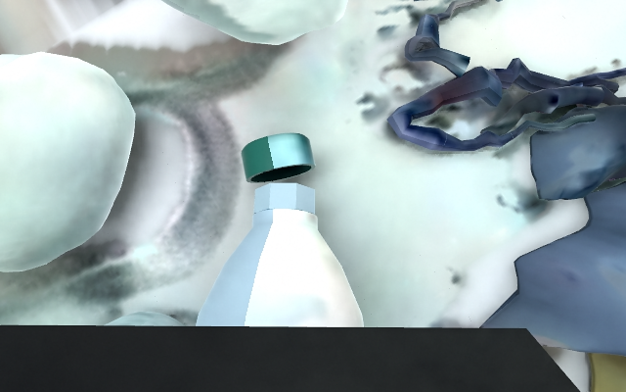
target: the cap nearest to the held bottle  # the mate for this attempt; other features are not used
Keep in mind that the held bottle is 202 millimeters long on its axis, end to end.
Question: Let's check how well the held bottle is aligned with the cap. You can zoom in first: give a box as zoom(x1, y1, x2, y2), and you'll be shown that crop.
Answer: zoom(160, 80, 420, 340)
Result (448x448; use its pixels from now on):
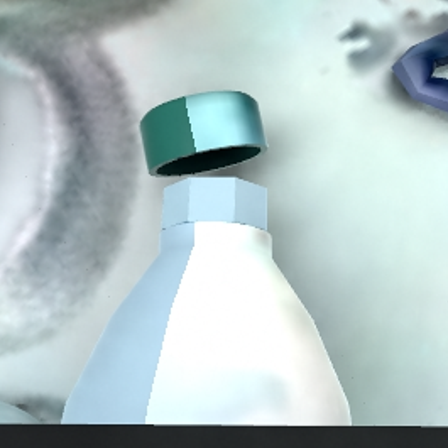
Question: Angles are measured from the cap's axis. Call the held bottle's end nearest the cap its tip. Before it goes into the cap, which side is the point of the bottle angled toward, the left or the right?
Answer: It's angled toward the right.
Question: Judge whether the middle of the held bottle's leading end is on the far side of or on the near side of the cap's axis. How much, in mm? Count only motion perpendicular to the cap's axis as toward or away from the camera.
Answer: Can't tell exactly from this view: probably between 10.0 mm to the near side and 2.0 mm to the far side. A closer look or another angle would help.
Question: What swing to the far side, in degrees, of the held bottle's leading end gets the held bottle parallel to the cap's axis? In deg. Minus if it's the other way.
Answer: -13
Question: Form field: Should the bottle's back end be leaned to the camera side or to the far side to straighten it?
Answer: The back end should be leaned 13° to the far side.
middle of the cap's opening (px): [209, 161]
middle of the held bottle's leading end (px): [217, 195]
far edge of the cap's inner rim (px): [211, 170]
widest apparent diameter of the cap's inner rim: 107 px
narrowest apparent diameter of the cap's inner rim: 19 px
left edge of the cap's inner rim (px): [155, 173]
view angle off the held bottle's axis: 71°
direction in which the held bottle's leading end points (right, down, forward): [0.00, -0.95, 0.32]
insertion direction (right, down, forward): [-0.22, -0.97, 0.09]
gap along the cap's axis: 10.3 mm
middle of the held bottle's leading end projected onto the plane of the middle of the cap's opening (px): [209, 158]
